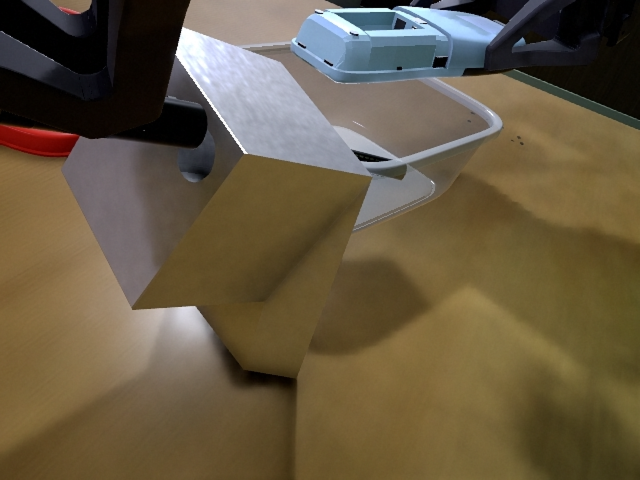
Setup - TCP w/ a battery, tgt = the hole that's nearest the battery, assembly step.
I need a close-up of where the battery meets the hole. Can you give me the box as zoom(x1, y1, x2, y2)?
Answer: zoom(130, 10, 310, 190)
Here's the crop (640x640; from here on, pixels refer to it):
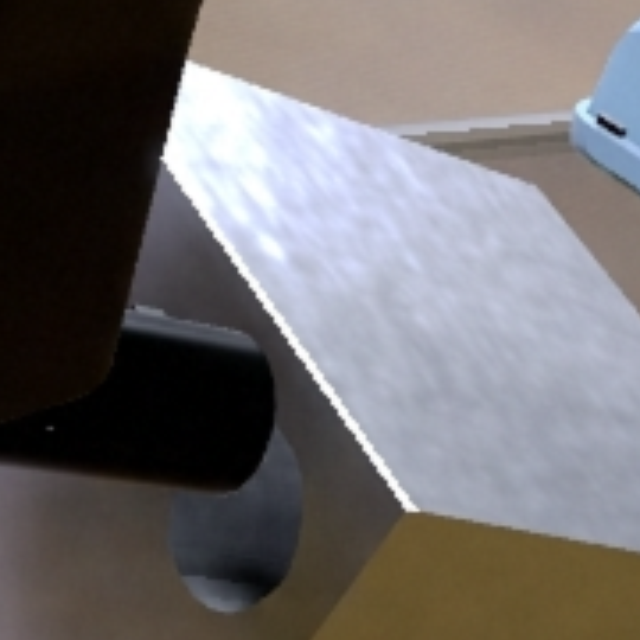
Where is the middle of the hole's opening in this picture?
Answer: (234,512)
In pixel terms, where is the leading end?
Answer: (248,417)
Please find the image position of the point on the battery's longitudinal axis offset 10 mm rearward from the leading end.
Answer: (109,395)
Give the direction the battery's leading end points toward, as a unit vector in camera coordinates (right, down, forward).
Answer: [0.71, 0.01, 0.71]
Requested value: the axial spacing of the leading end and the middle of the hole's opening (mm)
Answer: 4.3
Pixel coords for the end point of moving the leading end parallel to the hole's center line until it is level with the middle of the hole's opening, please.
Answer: (300,428)
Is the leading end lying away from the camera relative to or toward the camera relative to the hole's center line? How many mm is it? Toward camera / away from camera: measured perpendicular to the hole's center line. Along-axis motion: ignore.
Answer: 4.9 mm toward
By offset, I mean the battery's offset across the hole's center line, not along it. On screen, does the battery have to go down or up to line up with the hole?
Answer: Down
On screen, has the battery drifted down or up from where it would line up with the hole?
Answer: Up
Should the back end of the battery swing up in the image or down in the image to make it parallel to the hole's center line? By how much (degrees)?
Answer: 2° up
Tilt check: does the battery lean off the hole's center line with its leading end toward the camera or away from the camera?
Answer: toward
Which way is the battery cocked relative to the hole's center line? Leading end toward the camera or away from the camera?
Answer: toward
